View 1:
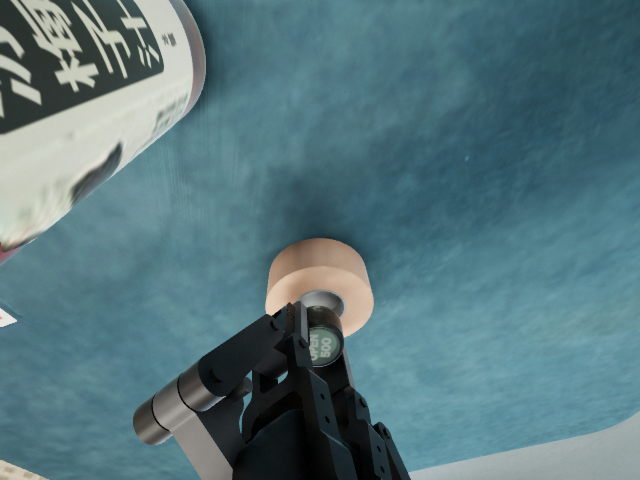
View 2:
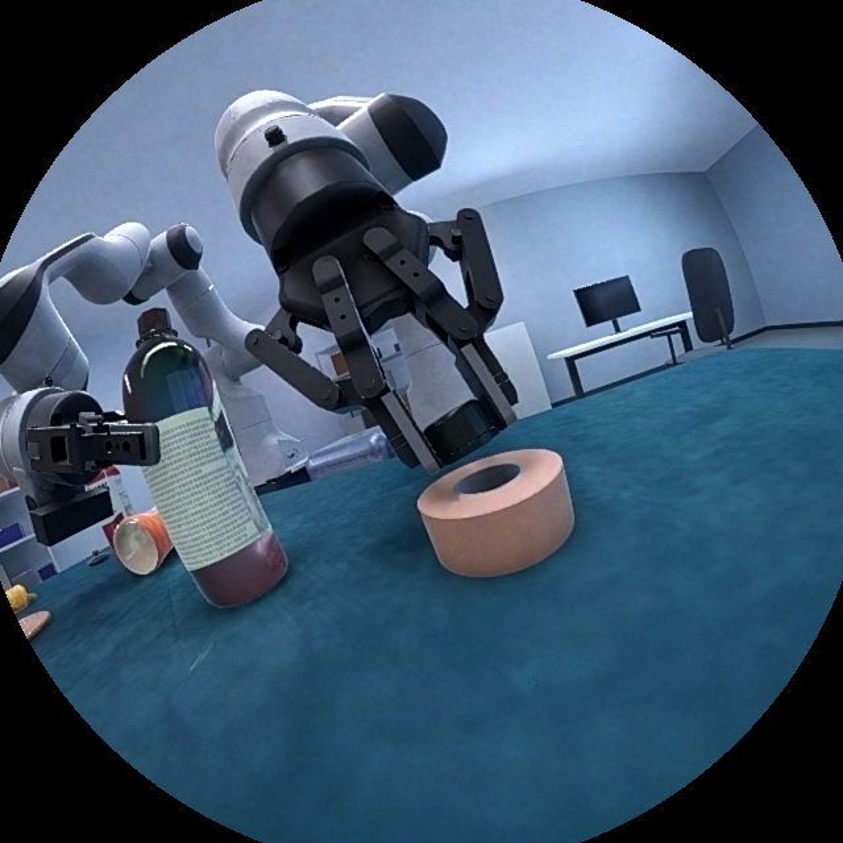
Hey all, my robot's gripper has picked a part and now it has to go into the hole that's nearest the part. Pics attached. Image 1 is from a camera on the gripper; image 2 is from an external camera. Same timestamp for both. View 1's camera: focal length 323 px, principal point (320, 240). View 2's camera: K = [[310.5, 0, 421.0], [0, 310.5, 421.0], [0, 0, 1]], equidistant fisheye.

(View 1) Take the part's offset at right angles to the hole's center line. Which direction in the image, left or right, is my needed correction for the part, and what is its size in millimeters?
Right, 3 mm

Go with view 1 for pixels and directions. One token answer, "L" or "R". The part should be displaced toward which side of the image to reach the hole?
R

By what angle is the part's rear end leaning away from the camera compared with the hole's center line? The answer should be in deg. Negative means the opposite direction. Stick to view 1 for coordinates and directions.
-15.4

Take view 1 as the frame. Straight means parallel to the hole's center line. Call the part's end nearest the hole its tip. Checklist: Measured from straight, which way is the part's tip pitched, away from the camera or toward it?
The tip is pitched 15.4° away from the camera.

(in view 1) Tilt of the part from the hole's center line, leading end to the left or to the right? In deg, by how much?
Left, 1.0 deg

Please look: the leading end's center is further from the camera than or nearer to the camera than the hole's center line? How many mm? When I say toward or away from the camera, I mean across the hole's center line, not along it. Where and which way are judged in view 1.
Nearer, 2 mm

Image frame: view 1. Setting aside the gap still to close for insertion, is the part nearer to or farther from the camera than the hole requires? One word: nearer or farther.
nearer
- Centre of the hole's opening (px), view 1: (320, 308)
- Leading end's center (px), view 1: (316, 326)
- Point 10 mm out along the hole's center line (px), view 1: (320, 320)
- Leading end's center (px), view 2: (471, 449)
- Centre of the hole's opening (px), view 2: (488, 478)
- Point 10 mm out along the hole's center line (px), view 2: (481, 458)
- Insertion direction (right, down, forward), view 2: [0.34, 0.94, 0.10]
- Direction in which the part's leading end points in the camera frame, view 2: [0.52, 0.85, -0.08]
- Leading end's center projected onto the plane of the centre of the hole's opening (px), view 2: (482, 481)
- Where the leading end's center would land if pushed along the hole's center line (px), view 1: (315, 306)

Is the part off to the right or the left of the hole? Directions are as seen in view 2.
It's off to the left.

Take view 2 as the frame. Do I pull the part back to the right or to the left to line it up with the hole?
right
